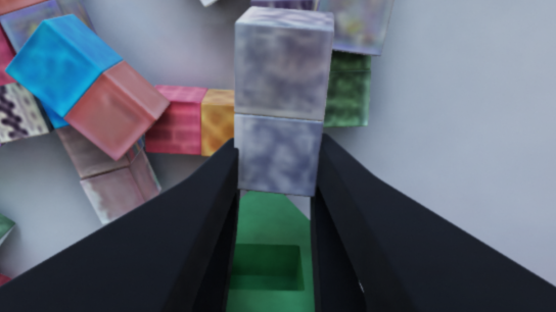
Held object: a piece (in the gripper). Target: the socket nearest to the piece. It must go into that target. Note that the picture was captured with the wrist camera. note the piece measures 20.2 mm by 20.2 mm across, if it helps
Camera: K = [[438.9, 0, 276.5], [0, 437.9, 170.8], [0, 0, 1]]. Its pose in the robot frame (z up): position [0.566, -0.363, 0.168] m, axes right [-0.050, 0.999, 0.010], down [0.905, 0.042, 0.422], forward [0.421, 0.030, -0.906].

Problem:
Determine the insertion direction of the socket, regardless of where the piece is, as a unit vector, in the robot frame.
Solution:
[1.00, 0.00, 0.00]
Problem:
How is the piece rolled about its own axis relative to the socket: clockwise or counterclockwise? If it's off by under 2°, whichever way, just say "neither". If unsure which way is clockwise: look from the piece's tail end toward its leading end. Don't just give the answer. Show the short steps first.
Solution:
Across its leading end, its midline runs from (240, 170) to (316, 177)
Matched to the socket, that would run from (239, 172) to (315, 175)
So it's rolled about 7° clockwise
So: Clockwise
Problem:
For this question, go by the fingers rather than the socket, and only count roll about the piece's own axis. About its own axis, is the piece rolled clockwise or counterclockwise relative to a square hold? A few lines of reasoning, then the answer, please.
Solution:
Across its leading end, its midline runs from (240, 170) to (316, 177)
Square in the fingers, that would run from (239, 172) to (316, 176)
So it's rolled about 6° clockwise
So: Clockwise
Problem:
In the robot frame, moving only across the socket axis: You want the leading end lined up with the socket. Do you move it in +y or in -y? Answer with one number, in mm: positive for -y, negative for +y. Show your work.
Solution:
Move right ≈ -2.3 mm, along [0.00, 1.00, 0.03]
Move away from the camera ≈ 0.4 mm, along [0.00, 0.03, -1.00]
y: -2.3 × 1.0 + 0.4 × 0.03 = -2.3 mm
So: +2.3
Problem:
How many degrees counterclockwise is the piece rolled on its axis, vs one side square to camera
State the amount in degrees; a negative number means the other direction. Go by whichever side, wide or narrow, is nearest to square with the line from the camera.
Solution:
-4
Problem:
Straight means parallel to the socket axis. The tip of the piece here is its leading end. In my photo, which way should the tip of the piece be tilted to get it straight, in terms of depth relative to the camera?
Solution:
Toward the camera
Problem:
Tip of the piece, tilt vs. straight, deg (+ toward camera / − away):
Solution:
-5°
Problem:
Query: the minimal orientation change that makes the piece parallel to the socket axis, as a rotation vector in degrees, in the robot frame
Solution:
[0, -5, 0]
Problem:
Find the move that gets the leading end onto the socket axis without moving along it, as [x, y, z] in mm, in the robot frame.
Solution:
[0.0, -2.3, -0.5]
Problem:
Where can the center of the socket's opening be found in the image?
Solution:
(265, 265)
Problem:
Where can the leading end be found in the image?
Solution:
(278, 174)
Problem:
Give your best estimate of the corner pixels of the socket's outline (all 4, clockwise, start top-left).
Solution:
(230, 243), (299, 245), (304, 291), (224, 289)
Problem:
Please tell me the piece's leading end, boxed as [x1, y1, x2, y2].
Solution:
[233, 153, 317, 198]
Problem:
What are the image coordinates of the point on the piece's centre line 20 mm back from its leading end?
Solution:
(282, 102)
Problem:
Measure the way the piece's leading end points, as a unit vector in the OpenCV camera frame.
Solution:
[-0.05, 0.87, 0.49]
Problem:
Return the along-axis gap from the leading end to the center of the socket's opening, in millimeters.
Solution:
30.2
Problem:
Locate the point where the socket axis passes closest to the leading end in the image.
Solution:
(269, 172)
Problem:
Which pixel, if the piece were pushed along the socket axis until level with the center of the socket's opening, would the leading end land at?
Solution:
(272, 266)
